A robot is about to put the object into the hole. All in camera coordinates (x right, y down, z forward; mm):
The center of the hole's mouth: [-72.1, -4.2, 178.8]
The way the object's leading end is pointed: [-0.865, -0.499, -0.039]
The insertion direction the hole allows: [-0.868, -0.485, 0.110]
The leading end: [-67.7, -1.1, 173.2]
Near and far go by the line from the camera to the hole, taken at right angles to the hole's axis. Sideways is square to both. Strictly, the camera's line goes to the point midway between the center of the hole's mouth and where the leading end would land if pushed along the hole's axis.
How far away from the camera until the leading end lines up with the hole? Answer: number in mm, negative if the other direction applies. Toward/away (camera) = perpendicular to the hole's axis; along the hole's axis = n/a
5
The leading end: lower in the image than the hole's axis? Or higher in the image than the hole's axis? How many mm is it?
Lower, 1 mm
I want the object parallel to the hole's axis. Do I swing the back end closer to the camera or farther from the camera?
Closer
